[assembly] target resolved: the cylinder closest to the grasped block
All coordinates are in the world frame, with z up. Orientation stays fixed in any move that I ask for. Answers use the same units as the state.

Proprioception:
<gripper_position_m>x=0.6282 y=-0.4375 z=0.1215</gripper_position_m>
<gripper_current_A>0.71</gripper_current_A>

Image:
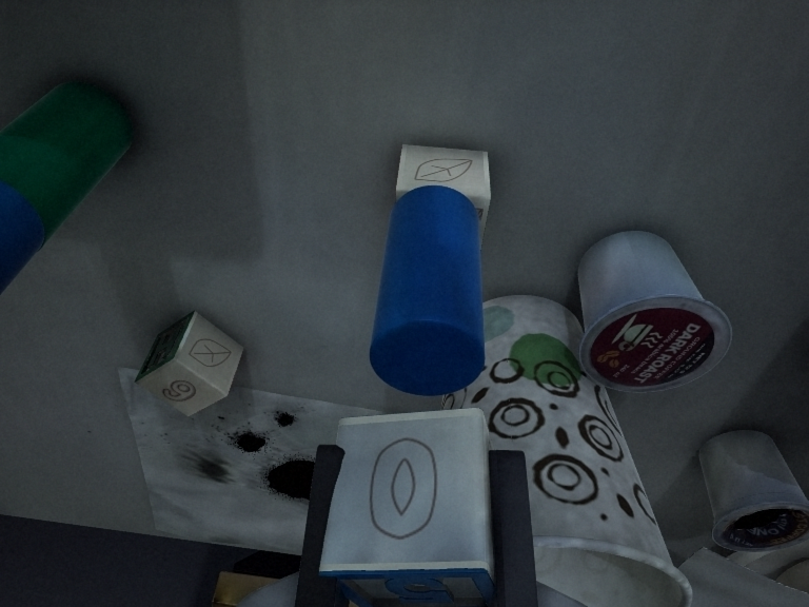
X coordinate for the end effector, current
0.6282 m
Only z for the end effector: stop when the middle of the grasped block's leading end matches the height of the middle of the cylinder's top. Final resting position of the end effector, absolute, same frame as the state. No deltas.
x=0.6282 y=-0.4375 z=0.0951
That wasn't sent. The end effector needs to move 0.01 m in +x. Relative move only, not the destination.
x=0.0100 y=0.0000 z=0.0000
